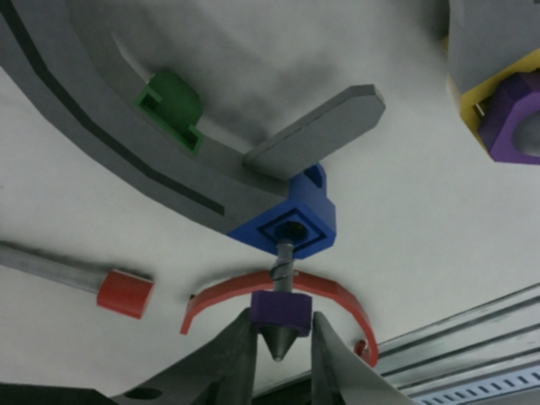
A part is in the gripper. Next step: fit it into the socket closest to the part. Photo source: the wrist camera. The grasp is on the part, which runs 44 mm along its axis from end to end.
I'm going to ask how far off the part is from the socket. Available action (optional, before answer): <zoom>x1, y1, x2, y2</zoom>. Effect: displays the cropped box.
<zoom>210, 210, 340, 340</zoom>
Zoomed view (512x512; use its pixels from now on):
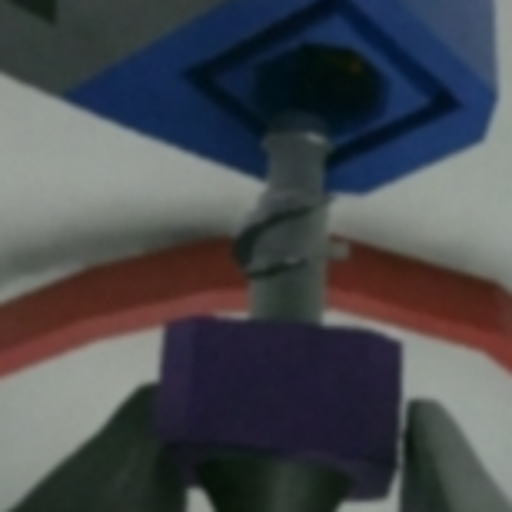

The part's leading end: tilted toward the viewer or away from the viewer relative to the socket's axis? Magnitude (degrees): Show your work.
If it were straight, the part would be seen about 50° from end-on
It's seen about 67° from end-on
Its rear end leans 67 - 50 = 17° away from the viewer, so its leading end points toward the viewer
=> 17° toward

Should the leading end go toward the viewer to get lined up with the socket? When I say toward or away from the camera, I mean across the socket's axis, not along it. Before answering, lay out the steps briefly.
Leading end at (299, 120), socket at (320, 91)
Gap along the axis ≈ 1.9 mm
Pushed straight in, it lands at (300, 105)
Its miss has a component of 16.3 px away from the viewer
Scale that way ≈ 6.62 px/mm
Offset = 16.3 / 6.62 = 2.5 mm
=> Yes

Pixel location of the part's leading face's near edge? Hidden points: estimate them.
(300, 107)

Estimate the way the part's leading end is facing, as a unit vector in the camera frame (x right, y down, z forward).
[0.08, -0.87, 0.48]

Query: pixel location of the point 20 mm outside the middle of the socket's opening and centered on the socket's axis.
(308, 258)

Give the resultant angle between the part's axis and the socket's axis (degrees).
17
